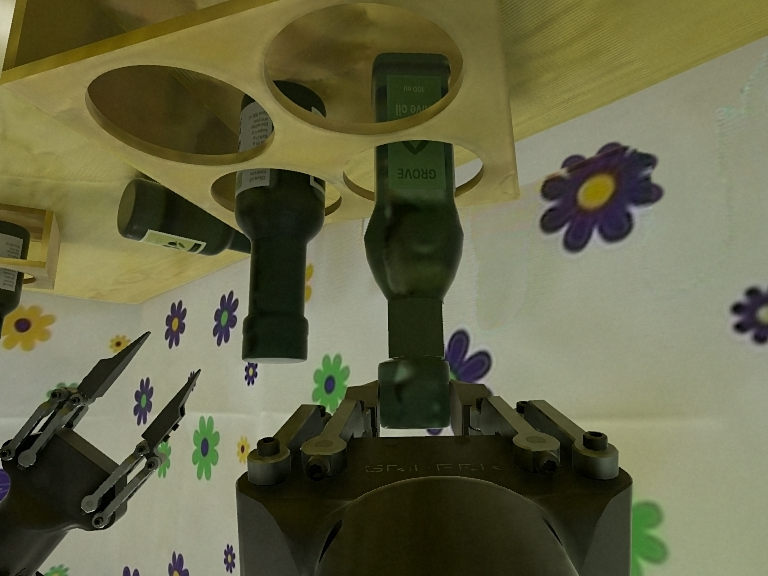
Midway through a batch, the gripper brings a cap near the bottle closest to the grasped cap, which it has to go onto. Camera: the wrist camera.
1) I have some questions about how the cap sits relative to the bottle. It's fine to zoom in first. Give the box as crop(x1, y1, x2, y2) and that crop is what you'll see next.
crop(340, 340, 470, 470)
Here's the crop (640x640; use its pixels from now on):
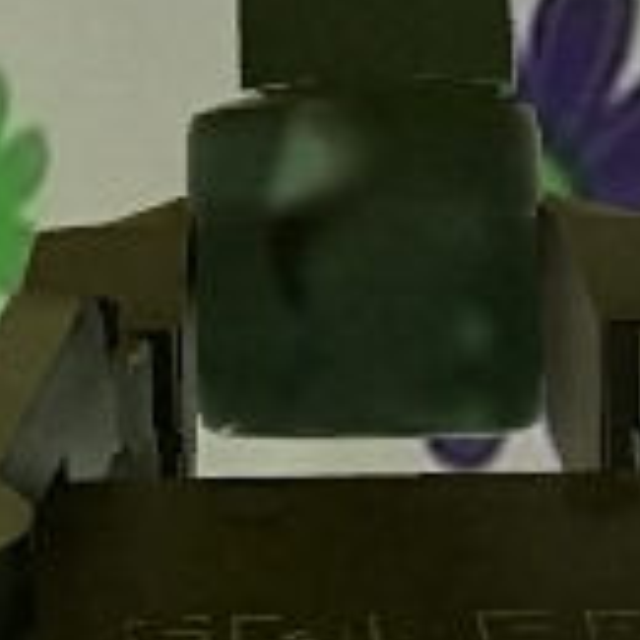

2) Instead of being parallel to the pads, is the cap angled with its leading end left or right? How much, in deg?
0°

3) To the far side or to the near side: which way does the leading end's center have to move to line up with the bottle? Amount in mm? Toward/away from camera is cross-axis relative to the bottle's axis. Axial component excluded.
Can't tell exactly from this view: somewhere between 10 mm to the near side and 9 mm to the far side. A closer look or another angle would help.

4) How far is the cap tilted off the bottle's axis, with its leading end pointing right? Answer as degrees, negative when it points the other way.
0

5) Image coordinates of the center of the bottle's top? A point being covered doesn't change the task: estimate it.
[380, 91]

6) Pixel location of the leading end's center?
[361, 103]

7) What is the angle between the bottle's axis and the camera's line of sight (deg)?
84°

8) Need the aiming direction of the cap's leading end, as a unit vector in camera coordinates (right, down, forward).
[-0.02, -0.97, 0.23]

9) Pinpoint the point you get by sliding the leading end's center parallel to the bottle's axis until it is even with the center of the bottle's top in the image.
[360, 90]

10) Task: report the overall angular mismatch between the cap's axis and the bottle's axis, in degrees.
1°
